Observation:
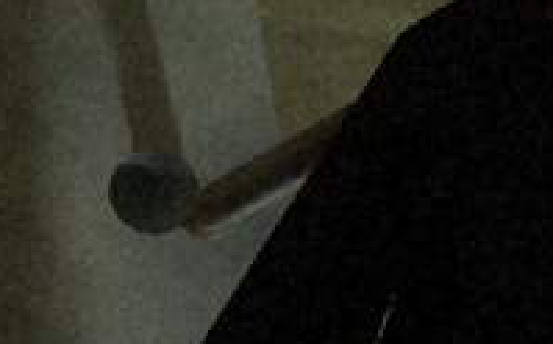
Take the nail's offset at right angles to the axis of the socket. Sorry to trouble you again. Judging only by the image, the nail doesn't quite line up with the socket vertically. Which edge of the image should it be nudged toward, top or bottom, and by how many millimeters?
Top, 2.8 mm
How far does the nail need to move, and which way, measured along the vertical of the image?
2.8 mm toward the top
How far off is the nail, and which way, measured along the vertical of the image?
2.8 mm toward the bottom
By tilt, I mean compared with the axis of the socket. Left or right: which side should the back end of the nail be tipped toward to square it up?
Left
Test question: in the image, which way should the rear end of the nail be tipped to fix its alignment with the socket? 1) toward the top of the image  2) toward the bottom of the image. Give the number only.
2
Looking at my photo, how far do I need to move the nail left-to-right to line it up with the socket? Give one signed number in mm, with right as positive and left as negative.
-3.5 mm
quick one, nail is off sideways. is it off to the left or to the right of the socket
to the right
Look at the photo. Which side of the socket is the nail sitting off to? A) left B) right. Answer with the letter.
B
